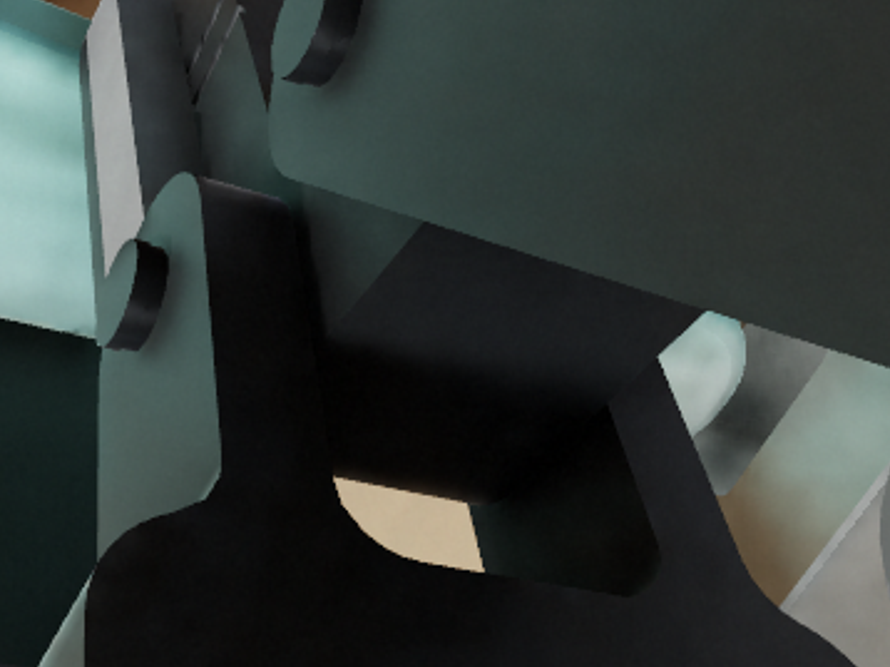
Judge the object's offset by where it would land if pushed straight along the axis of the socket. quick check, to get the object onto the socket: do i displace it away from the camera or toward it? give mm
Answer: toward the camera, 2.2 mm

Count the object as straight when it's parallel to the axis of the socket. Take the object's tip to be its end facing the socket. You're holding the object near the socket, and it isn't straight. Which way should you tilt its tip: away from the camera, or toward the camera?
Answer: toward

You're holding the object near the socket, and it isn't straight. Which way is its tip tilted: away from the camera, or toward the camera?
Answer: away

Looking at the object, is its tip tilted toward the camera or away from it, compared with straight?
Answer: away

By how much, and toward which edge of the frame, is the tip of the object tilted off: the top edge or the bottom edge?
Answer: 1.5° toward the bottom edge

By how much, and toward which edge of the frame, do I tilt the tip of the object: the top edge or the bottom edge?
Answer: 1.5° toward the top edge

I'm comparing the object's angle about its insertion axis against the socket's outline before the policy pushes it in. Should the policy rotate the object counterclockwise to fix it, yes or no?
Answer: No.
